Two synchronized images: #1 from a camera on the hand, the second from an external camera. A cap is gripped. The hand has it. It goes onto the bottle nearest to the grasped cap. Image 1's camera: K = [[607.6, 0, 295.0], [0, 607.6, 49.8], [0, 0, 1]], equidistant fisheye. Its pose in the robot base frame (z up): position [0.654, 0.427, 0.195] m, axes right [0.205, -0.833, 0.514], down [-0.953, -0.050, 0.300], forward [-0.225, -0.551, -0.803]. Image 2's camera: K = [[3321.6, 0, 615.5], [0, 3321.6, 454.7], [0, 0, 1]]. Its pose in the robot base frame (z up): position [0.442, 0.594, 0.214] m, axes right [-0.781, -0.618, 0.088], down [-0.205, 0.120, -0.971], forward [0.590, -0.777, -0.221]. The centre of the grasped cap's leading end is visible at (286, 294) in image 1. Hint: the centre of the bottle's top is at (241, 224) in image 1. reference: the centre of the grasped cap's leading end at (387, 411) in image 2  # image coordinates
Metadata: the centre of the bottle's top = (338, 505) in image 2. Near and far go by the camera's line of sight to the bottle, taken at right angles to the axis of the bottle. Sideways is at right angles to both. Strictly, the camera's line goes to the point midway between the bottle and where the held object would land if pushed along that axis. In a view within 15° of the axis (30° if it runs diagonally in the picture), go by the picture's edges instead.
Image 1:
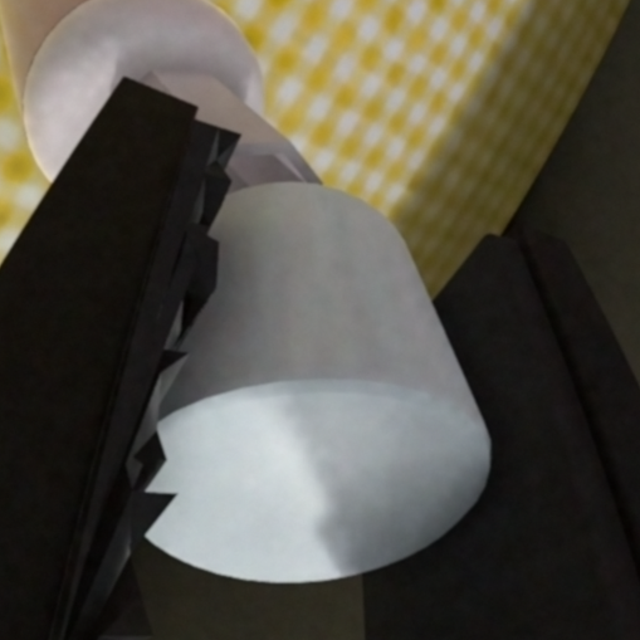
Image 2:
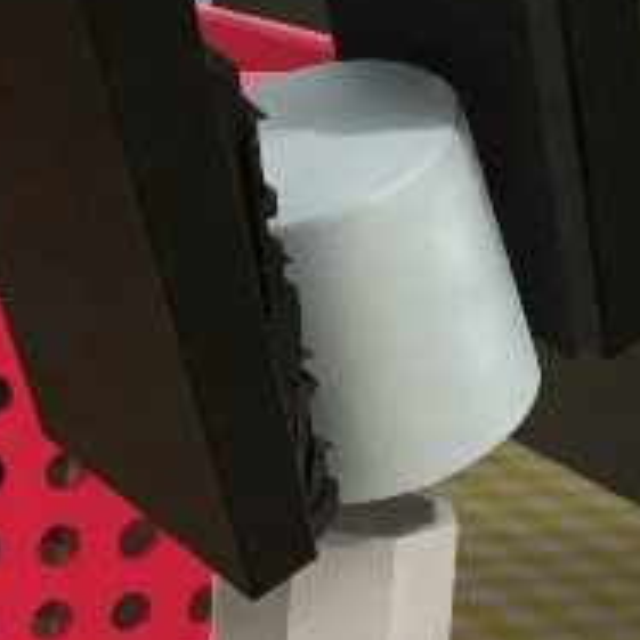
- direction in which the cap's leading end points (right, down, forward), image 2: [0.23, 0.80, 0.55]
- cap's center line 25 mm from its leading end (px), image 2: (301, 149)
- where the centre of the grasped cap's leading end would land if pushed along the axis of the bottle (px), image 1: (248, 249)

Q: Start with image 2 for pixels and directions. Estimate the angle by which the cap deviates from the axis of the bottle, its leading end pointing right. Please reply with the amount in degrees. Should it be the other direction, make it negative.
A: 19
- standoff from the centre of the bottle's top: 8.4 mm

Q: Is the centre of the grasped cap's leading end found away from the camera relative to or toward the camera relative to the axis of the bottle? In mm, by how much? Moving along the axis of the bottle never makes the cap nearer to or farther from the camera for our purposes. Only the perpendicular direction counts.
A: toward, 1.1 mm

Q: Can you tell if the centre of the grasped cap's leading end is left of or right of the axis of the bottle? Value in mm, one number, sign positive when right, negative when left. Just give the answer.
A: 3.5

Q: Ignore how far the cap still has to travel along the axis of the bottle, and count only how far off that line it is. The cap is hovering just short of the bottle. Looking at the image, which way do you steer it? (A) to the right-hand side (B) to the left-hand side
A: B
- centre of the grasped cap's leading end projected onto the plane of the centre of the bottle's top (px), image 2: (380, 512)

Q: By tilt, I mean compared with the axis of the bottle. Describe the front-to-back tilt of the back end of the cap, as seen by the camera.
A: Leaning toward the camera

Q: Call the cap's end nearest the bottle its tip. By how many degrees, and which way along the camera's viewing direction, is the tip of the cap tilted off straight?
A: 21° away from the camera
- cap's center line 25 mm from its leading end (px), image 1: (306, 496)
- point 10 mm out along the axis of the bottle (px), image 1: (289, 278)
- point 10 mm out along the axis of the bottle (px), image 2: (346, 387)

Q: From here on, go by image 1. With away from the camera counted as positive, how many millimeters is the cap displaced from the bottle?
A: 3.5 mm

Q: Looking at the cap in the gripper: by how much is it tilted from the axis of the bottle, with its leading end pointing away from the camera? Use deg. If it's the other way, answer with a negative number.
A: 21

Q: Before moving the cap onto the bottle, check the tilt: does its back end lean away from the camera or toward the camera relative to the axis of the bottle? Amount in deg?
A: toward, 21°
